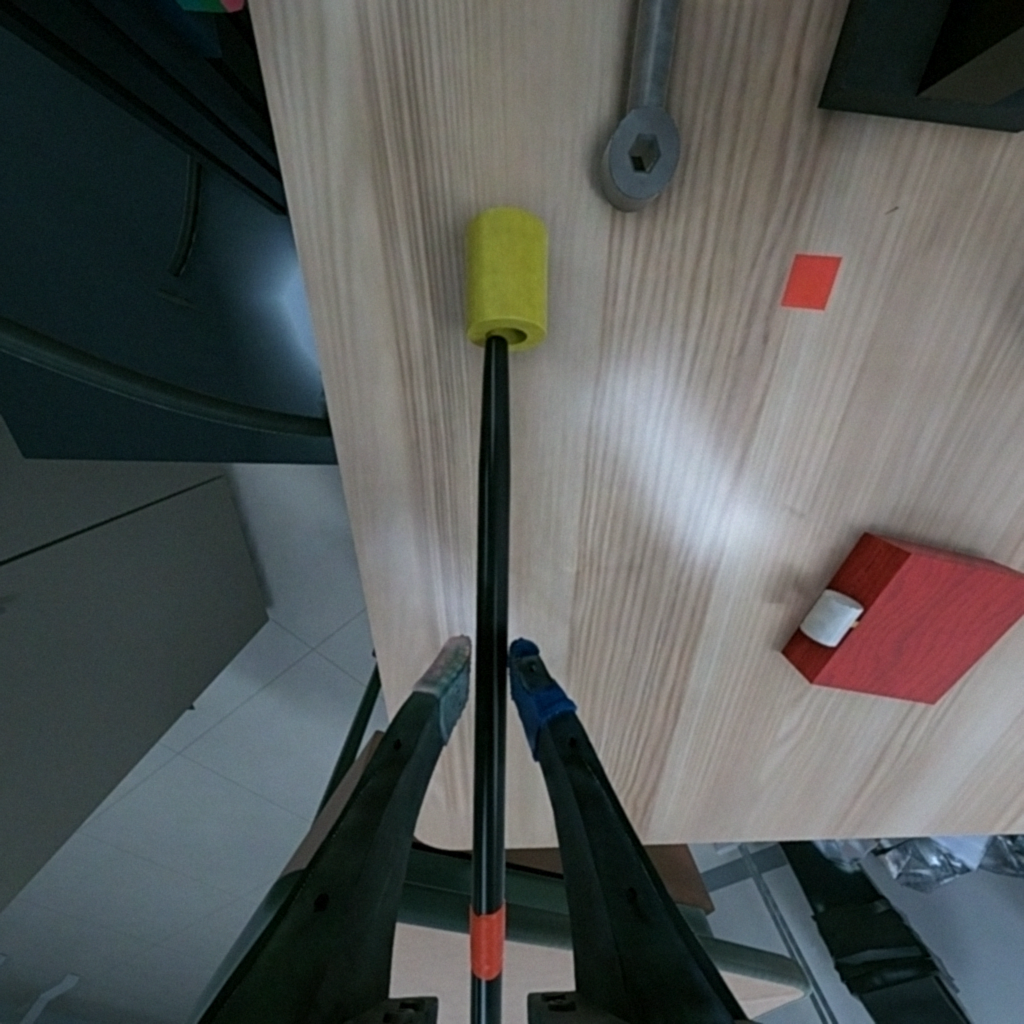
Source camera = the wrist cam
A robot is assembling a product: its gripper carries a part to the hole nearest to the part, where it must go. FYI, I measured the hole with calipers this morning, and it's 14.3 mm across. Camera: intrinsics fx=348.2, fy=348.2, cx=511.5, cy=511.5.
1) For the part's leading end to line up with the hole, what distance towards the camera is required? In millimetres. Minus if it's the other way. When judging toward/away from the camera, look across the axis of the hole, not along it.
-0.1

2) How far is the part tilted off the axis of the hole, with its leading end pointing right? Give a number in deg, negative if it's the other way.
0.8

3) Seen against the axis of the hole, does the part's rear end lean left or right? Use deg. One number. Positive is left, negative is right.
0.8

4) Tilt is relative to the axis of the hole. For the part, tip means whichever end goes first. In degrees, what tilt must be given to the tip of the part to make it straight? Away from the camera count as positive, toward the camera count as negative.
-3.2°
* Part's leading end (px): (496, 337)
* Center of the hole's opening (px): (506, 336)
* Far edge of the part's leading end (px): (496, 342)
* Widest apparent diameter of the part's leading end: 23 px
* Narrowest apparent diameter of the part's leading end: 11 px
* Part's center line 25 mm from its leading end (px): (495, 412)
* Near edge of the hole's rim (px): (506, 327)
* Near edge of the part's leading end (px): (496, 331)
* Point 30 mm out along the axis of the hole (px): (505, 427)
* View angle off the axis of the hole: 68.2 degrees
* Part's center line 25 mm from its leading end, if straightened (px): (496, 412)
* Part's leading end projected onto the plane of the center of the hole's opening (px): (496, 336)
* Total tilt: 3.3 degrees
